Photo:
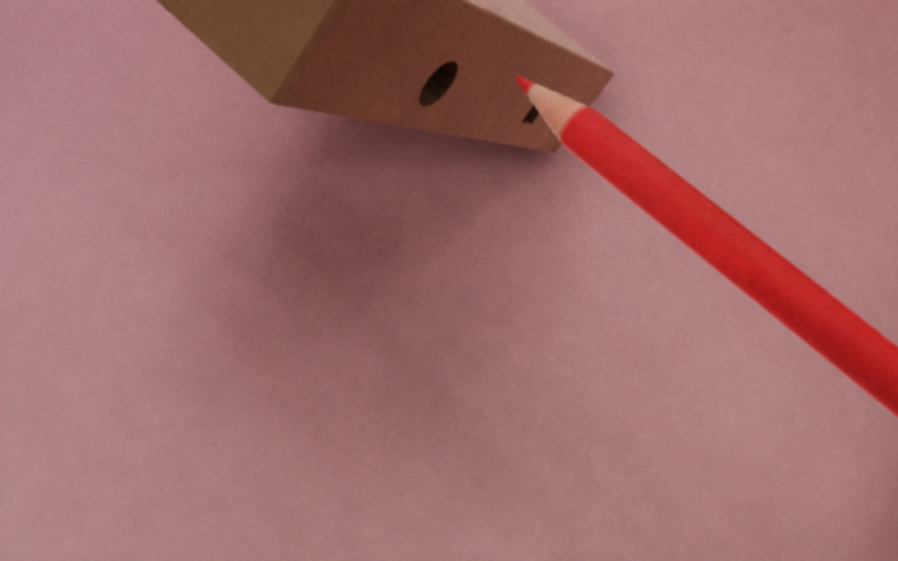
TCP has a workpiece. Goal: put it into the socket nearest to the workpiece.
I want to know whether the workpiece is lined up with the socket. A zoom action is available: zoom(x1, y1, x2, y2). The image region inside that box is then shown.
zoom(360, 0, 710, 350)
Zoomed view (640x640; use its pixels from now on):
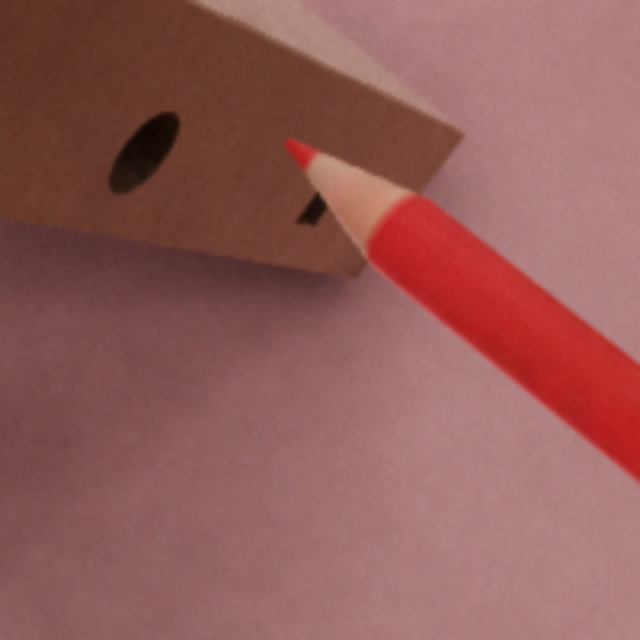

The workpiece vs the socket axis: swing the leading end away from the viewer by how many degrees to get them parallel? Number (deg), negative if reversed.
-5

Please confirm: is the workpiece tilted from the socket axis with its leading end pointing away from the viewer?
yes

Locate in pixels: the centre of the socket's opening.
(144, 153)

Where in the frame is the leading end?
(287, 142)

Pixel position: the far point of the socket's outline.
(160, 165)

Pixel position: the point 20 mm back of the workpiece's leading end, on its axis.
(453, 274)

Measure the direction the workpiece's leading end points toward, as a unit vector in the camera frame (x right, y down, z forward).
[-0.68, -0.64, 0.36]

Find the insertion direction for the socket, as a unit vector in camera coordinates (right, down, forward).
[-0.71, -0.65, 0.27]

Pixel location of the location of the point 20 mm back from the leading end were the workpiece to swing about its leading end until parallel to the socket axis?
(456, 279)

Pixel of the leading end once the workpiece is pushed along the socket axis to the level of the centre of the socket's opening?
(209, 78)
